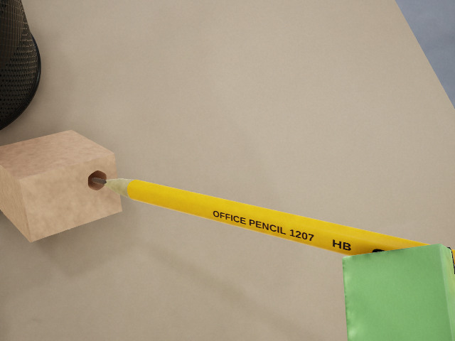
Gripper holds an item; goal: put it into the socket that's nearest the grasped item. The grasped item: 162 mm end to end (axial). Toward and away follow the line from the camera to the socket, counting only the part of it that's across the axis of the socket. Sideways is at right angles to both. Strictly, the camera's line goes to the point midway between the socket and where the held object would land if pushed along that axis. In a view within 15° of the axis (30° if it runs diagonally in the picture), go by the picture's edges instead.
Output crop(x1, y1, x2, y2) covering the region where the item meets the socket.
crop(50, 130, 150, 230)
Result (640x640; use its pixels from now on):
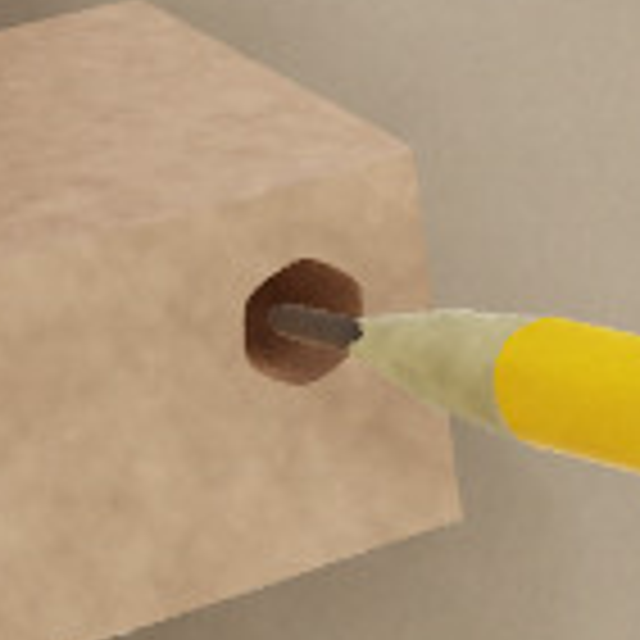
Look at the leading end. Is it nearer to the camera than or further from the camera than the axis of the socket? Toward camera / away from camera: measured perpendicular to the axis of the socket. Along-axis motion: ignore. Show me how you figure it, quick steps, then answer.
Leading end at x=272, y=316, socket at x=303, y=322
Gap along the axis ≈ 2.9 mm
Pushed straight in, it lands at x=252, y=302
Its miss has a component of 53.1 px nearer to the camera
Scale that way ≈ 14.44 px/mm
Offset = 53.1 / 14.44 = 3.7 mm
Answer: Nearer
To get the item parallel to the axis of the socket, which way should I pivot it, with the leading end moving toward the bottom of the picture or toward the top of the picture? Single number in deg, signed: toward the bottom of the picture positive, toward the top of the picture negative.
-12
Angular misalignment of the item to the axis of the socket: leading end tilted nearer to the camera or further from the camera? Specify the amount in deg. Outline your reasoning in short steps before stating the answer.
Leading end at x=272, y=316
20 mm back along its center line: x=480, y=366
If it were straight, that would be at x=425, y=418
The difference has a component of 19.6 px further from the camera
At about 15.1 px/mm, that's 19.6 / 15.1 = 1.3 mm
Its rear end leans asin(1.3 / 20) = 4° that way, so its leading end points nearer to the camera
Answer: Nearer, 4°
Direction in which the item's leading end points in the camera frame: [-0.75, -0.13, 0.65]
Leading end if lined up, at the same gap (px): x=324, y=336
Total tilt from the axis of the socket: 12°
